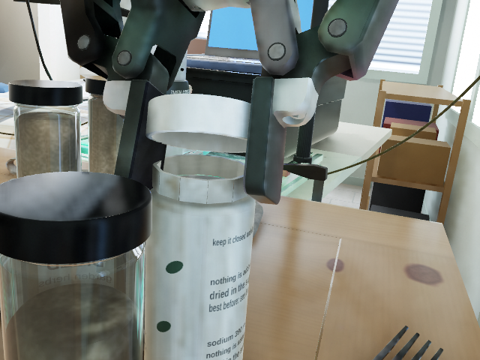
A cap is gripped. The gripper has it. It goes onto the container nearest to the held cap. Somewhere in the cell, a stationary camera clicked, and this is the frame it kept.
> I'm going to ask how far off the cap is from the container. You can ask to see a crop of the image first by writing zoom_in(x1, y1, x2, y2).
zoom_in(100, 30, 310, 240)
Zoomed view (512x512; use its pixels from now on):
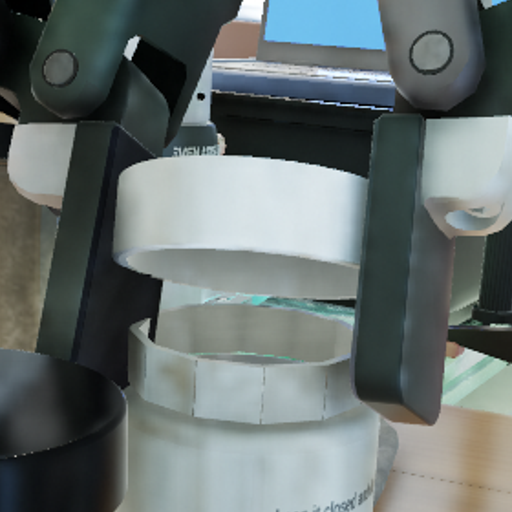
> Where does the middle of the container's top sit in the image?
[252, 332]
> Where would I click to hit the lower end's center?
[258, 275]
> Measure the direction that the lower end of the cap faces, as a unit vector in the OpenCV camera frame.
[-0.08, 0.99, -0.09]
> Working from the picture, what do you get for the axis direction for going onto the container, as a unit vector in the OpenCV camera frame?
[-0.08, 0.96, 0.28]
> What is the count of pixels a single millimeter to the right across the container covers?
6.7
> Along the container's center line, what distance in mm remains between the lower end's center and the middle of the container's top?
10 mm
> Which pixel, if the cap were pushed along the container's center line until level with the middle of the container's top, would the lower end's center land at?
[254, 340]
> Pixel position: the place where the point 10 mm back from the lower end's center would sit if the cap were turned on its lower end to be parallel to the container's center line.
[262, 206]
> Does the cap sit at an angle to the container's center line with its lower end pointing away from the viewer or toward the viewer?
toward
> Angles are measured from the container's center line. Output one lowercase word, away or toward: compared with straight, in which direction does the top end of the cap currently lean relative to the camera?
away
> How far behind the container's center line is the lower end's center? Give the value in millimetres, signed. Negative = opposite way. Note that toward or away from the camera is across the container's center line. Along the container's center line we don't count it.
-4
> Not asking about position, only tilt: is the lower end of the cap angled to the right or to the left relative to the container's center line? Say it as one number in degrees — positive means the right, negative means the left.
-2
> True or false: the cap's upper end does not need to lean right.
true
